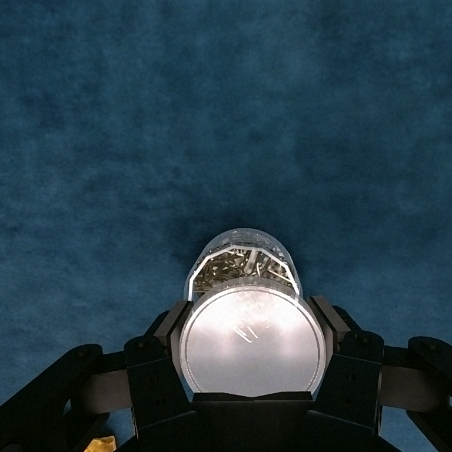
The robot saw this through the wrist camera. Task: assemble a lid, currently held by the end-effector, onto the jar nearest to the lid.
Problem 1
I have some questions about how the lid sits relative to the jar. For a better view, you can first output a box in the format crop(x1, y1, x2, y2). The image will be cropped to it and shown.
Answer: crop(70, 172, 350, 452)
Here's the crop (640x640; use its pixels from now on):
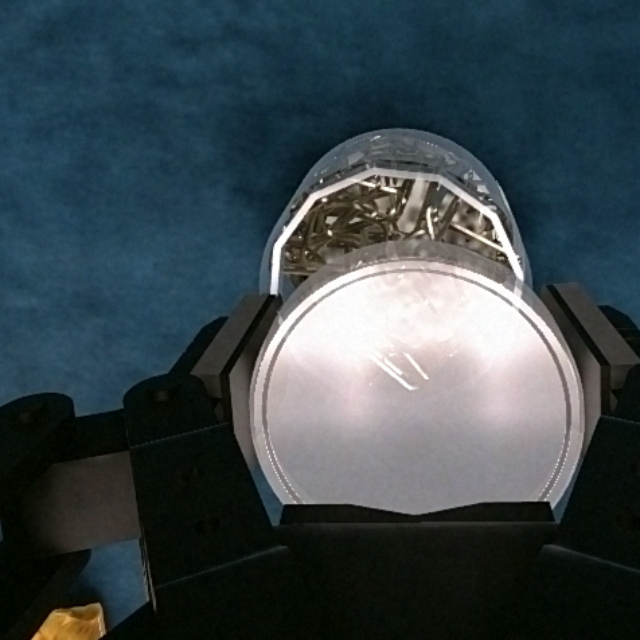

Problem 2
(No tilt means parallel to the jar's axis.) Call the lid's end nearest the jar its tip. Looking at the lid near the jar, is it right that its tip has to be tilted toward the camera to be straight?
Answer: Yes

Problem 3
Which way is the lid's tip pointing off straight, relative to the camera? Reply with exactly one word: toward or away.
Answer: away

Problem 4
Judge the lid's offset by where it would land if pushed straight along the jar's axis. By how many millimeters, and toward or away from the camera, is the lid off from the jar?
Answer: 12.9 mm away from the camera.

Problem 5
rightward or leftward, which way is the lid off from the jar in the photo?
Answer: rightward

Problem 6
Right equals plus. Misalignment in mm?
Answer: 4.7 mm

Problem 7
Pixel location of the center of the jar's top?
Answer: [394, 291]

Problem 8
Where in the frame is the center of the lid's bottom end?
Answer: [413, 392]

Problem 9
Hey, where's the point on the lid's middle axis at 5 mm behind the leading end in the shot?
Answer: [414, 406]

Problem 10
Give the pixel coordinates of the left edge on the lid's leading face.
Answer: [258, 382]

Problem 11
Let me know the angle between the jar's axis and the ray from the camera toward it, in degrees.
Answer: 23

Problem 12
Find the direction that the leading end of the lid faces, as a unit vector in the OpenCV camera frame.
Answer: [0.07, -0.12, 0.99]

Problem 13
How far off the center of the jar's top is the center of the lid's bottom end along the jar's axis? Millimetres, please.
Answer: 14.9 mm

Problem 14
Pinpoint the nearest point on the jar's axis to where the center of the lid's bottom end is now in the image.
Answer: [391, 324]

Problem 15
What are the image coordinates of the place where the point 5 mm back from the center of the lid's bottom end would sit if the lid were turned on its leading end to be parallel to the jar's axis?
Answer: [413, 408]

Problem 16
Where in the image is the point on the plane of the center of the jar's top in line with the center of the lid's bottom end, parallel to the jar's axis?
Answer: [414, 353]
